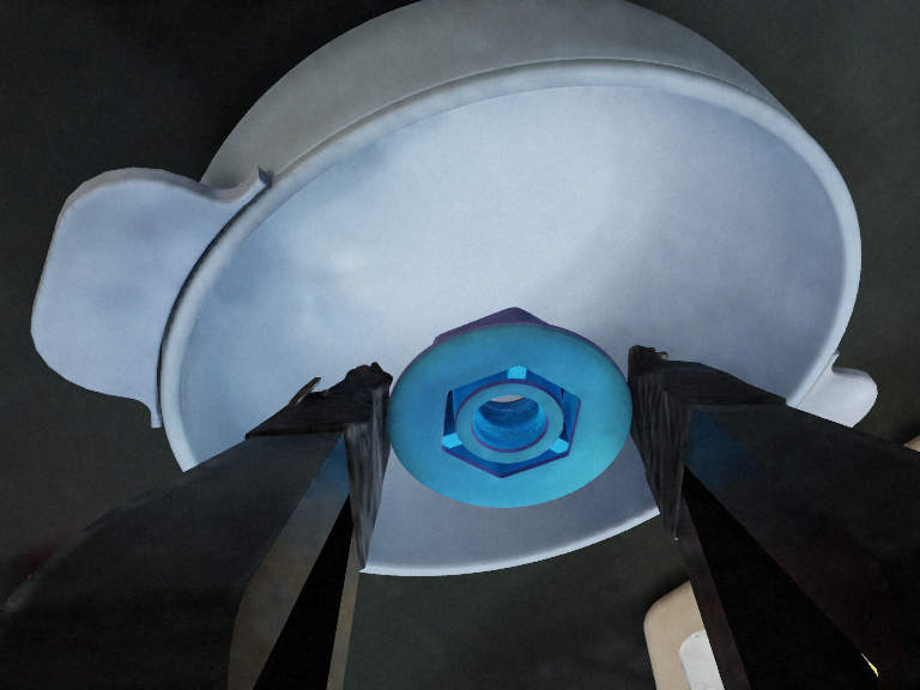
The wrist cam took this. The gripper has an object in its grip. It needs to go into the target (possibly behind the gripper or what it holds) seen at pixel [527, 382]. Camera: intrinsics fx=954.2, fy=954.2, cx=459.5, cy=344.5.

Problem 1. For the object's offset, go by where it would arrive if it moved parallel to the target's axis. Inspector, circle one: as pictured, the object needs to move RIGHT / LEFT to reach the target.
Right
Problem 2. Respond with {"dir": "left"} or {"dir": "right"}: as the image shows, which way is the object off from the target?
{"dir": "left"}
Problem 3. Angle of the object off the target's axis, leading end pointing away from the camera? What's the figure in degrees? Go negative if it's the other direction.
11.1
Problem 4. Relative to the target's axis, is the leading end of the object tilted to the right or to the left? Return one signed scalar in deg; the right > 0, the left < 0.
8.1
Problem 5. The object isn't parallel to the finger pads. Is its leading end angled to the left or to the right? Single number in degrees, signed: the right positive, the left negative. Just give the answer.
-0.3
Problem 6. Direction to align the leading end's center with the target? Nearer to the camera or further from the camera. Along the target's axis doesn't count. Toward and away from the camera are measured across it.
further
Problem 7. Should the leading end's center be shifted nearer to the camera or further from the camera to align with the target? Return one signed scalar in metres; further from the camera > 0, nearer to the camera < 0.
0.0098
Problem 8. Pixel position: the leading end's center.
[504, 374]
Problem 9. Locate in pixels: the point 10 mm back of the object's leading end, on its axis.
[508, 416]
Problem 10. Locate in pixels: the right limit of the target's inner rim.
[847, 271]
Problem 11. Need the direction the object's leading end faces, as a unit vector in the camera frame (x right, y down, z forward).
[-0.03, -0.61, 0.79]
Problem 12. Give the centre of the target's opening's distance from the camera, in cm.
16.3 cm
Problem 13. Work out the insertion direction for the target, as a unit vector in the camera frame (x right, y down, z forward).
[-0.21, -0.70, 0.68]
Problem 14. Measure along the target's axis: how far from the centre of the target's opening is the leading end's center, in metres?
0.0048 m
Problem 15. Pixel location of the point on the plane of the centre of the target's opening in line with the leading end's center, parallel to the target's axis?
[497, 352]
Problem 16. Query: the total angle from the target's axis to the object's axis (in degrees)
13.7 deg
